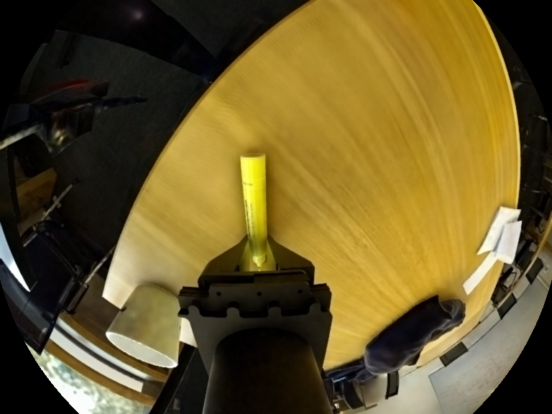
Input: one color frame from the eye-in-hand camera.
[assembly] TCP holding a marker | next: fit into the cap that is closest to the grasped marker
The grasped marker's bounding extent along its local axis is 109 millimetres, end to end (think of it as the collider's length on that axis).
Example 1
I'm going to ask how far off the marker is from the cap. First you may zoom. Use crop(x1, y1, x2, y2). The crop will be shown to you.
crop(210, 200, 310, 300)
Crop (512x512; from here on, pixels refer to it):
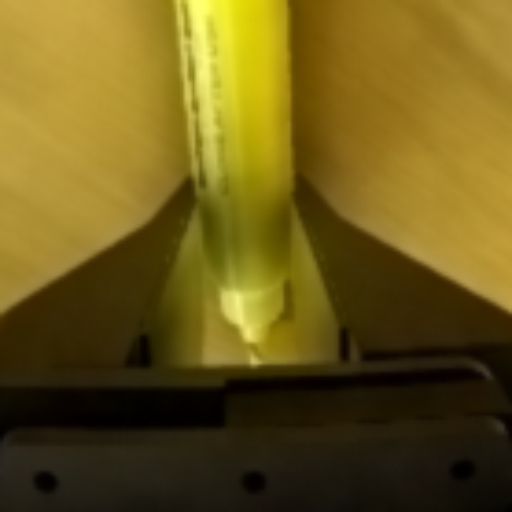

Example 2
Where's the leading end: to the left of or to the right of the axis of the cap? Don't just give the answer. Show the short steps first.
Leading end at [255, 340], cap at [288, 341]
Gap along the axis ≈ 0.7 mm
Pushed straight in, it lands at [256, 343]
Its miss has a component of 32.9 px to the left
Scale that way ≈ 5.13 px/mm
Offset = 32.9 / 5.13 = 6.4 mm
Final answer: Left

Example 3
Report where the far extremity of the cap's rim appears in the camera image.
[286, 319]

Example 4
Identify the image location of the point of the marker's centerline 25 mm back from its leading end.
[247, 241]

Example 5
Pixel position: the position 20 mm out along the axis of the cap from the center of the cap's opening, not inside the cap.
[284, 264]

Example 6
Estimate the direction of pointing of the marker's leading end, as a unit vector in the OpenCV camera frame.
[0.01, 0.89, 0.45]

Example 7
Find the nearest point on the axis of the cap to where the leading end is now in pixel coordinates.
[288, 338]

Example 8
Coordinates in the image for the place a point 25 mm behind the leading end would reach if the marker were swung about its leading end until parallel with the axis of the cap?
[247, 242]
